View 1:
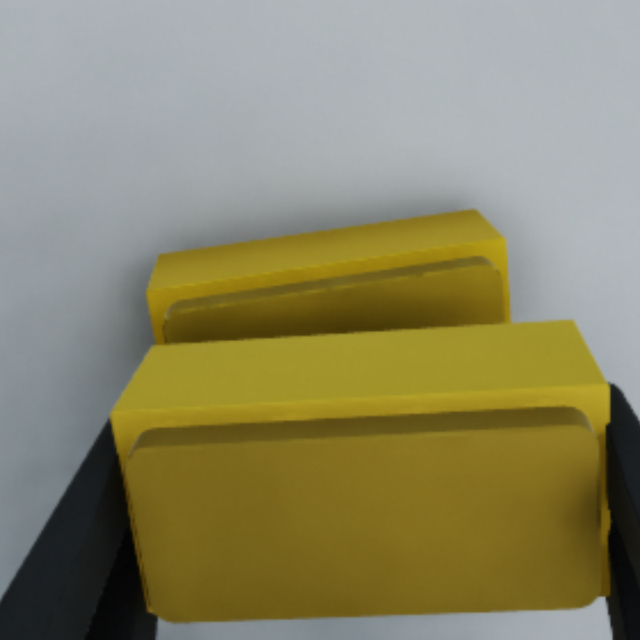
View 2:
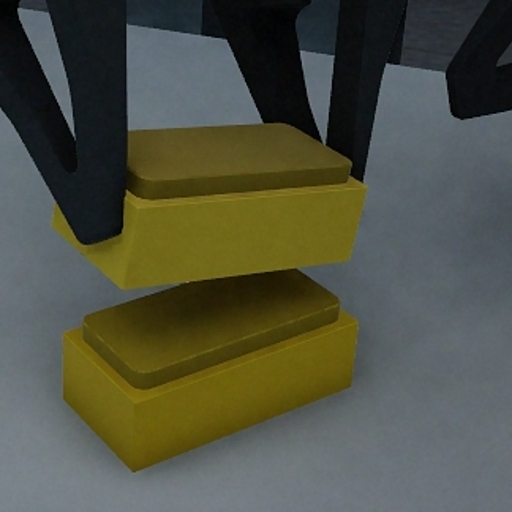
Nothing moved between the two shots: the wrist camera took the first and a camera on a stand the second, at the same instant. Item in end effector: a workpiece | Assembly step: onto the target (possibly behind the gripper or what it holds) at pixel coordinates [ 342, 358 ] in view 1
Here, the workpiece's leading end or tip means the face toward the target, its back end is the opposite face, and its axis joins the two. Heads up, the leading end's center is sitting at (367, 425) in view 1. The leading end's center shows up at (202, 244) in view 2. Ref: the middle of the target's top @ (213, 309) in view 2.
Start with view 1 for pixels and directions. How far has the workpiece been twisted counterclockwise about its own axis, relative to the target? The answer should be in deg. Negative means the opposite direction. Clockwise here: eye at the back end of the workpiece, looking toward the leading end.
-1
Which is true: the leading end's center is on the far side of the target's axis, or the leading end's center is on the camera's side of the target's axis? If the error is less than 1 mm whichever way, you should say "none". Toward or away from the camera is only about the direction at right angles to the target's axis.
Far side
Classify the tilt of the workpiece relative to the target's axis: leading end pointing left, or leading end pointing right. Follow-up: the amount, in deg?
Right, 10°
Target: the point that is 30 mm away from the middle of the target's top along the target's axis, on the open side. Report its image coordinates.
(367, 460)
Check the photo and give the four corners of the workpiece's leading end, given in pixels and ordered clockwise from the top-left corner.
(151, 345), (574, 318), (578, 503), (181, 521)
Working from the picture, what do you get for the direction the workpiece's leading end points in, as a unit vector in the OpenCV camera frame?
[0.05, -0.26, 0.96]
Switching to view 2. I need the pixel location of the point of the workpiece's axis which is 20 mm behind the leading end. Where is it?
(219, 164)
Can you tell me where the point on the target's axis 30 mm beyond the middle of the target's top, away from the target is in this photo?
(219, 195)
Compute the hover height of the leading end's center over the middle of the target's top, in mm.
16 mm
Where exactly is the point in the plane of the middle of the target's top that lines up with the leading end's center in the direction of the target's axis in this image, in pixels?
(199, 304)
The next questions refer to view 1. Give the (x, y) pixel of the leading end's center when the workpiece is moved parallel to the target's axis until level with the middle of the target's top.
(353, 374)
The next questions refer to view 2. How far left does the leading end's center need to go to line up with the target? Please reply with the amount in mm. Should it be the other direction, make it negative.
-3
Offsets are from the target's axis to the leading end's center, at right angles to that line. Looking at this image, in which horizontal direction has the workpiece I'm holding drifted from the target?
To the left.
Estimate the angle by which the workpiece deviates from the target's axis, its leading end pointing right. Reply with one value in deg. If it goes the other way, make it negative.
-8
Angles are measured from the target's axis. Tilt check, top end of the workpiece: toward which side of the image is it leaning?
Right
